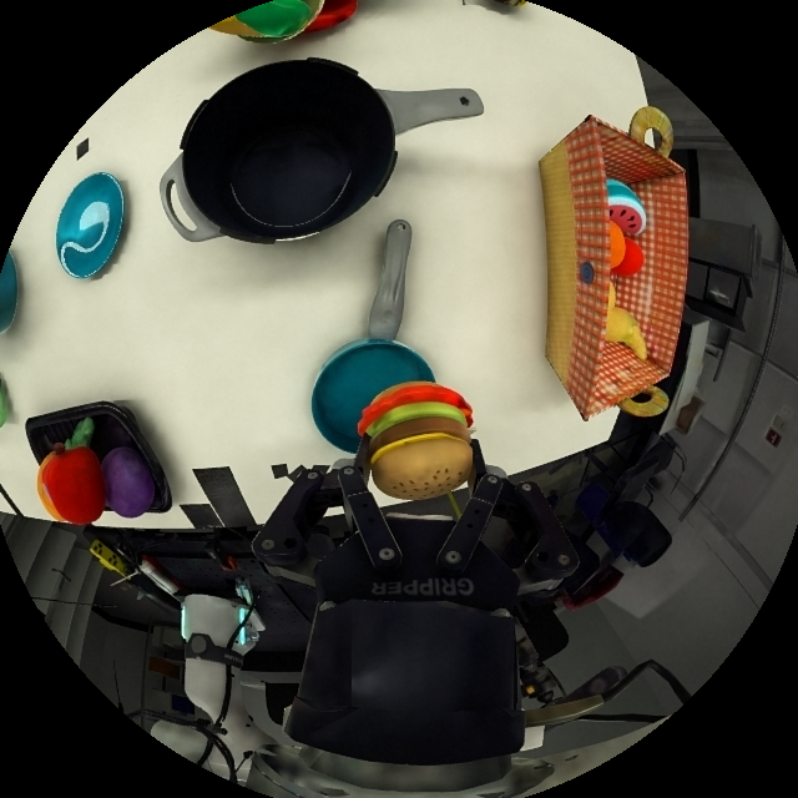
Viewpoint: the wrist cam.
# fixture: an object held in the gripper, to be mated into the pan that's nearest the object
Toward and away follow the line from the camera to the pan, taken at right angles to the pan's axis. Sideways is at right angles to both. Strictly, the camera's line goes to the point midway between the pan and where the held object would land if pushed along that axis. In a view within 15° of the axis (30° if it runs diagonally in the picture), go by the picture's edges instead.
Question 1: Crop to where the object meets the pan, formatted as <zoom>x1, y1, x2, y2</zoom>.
<zoom>230, 210, 540, 520</zoom>
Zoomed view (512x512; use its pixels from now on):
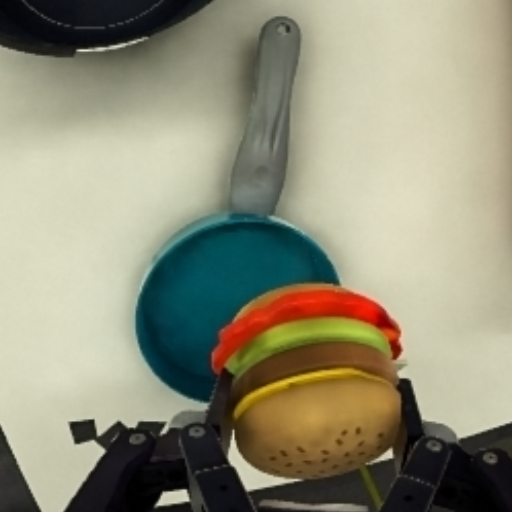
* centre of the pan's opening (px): (242, 321)
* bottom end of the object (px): (298, 324)
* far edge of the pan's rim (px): (278, 392)
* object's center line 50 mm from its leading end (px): (319, 430)
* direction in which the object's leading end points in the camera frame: [-0.14, -0.80, 0.59]
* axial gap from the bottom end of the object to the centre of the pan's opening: 47 mm
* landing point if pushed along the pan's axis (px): (272, 279)
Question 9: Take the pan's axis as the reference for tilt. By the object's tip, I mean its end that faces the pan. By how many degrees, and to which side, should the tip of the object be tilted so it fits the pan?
14° to the left
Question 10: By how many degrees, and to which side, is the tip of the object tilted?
14° to the right
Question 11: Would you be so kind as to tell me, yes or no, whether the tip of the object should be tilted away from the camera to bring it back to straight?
Yes
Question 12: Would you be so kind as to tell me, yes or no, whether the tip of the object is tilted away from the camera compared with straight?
No
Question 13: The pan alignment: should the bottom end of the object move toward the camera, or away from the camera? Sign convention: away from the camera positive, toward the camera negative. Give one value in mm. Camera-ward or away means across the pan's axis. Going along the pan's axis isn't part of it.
+16
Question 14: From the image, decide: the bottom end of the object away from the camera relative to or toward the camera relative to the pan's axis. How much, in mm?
toward, 16 mm
